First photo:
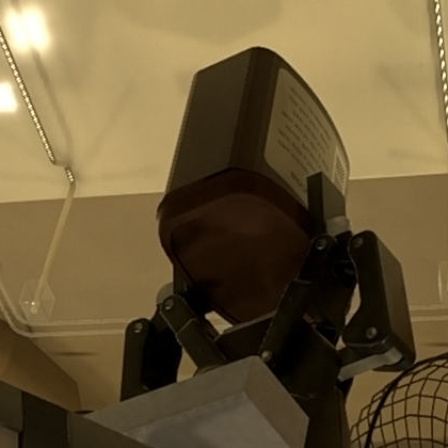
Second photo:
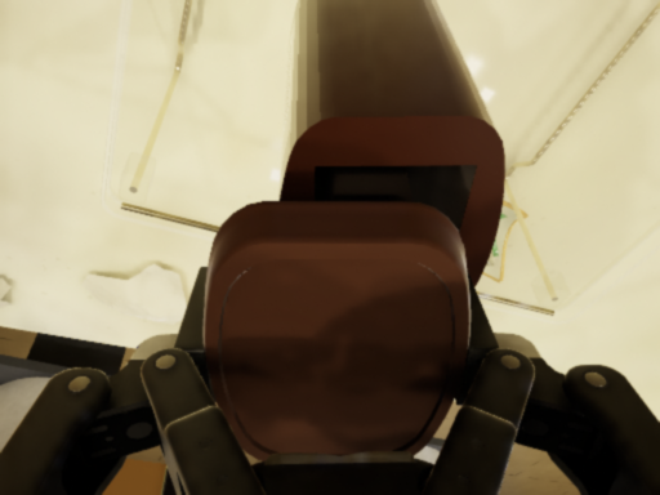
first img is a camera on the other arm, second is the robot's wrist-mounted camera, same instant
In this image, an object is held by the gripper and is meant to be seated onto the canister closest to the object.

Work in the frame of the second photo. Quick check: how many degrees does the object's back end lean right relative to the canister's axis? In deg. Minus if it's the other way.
0

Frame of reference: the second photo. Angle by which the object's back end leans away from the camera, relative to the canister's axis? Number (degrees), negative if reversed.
-6

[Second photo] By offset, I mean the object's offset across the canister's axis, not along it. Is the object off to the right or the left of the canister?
It's off to the left.

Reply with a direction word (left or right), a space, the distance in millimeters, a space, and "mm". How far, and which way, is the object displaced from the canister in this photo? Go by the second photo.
left 17.2 mm

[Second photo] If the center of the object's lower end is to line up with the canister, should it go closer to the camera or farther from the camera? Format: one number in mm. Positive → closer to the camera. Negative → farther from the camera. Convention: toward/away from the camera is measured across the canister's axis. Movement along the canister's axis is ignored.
10.8

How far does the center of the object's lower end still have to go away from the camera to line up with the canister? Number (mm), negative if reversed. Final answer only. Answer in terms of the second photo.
-10.8
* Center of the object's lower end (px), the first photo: [259, 254]
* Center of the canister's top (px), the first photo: [252, 250]
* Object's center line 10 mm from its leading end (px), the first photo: [258, 270]
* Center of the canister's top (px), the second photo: [385, 251]
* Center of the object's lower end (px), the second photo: [335, 342]
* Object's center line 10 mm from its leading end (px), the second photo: [335, 370]
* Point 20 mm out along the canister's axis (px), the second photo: [393, 303]
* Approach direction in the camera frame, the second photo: [-0.03, -0.71, 0.70]
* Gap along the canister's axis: 23.8 mm
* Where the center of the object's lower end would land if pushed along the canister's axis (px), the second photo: [332, 279]
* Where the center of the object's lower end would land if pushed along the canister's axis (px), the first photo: [265, 220]

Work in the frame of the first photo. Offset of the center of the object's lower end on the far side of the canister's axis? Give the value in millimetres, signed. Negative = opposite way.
-19.9

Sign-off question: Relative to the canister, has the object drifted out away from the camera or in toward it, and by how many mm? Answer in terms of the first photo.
In toward the camera, 19.9 mm
